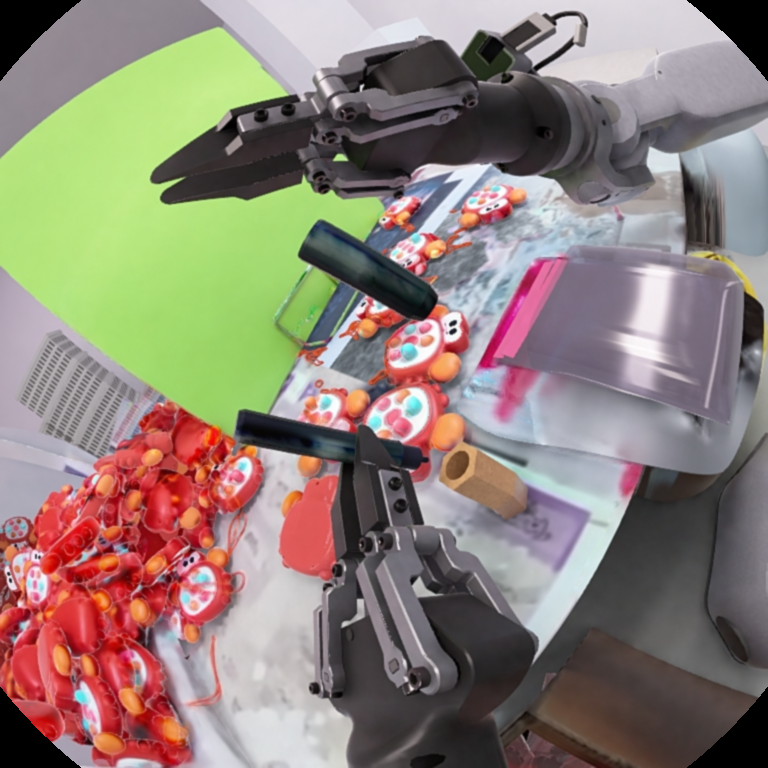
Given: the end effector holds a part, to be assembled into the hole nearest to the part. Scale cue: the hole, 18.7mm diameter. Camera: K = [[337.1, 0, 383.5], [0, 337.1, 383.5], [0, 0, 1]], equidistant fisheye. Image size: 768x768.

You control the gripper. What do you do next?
Swing the part's tail end 16 deg toward the top of the picture and 2 deg to the far side, pivoting on its leading end. Move the part 5.2 mm toward the top of the picture. Then slide it straight in.
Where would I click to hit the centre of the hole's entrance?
(457, 465)
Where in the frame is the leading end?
(428, 460)
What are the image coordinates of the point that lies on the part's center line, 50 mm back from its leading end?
(343, 446)
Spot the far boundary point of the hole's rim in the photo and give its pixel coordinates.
(448, 460)
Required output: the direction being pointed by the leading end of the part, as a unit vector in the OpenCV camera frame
[0.87, 0.24, 0.44]
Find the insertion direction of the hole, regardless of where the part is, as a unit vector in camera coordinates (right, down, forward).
[0.78, 0.50, 0.38]
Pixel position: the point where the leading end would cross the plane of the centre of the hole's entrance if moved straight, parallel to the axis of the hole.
(452, 472)
